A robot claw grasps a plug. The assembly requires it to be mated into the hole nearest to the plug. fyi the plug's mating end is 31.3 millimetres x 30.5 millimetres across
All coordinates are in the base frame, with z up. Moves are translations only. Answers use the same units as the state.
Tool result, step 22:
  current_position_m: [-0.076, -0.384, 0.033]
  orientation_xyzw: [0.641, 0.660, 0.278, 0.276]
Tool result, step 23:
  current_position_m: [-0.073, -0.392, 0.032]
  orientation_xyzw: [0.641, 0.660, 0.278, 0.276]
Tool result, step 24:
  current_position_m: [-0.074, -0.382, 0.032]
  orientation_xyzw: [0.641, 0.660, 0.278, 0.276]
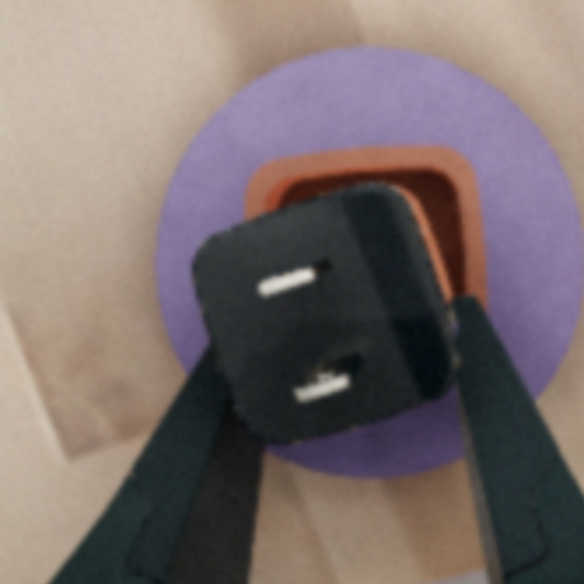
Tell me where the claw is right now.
[-0.074, -0.382, 0.032]
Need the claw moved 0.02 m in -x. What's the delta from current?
[-0.020, 0.000, 0.000]
